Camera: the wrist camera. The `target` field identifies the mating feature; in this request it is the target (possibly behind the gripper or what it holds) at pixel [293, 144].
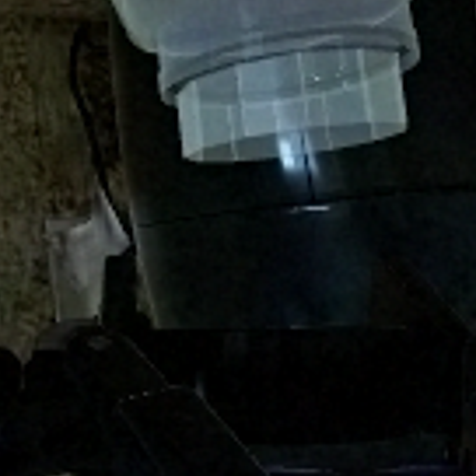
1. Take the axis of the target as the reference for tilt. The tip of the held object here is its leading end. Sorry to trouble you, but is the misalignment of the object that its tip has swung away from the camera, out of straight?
Yes
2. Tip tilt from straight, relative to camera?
8° away from the camera.
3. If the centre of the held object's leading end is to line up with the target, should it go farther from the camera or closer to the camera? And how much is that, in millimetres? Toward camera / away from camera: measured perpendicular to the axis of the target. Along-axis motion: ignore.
Unclear from this view: probably between 12.0 mm closer and 14.0 mm farther. A closer look or another angle would help.
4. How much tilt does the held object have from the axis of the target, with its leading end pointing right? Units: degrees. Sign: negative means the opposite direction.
4
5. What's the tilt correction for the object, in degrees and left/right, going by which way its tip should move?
4° left
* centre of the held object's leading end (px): [266, 329]
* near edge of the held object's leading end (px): [262, 327]
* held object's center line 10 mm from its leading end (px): [269, 379]
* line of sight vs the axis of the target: 83 degrees
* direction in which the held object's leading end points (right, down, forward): [-0.01, -0.98, 0.20]
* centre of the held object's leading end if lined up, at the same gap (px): [316, 319]
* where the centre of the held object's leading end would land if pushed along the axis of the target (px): [243, 145]
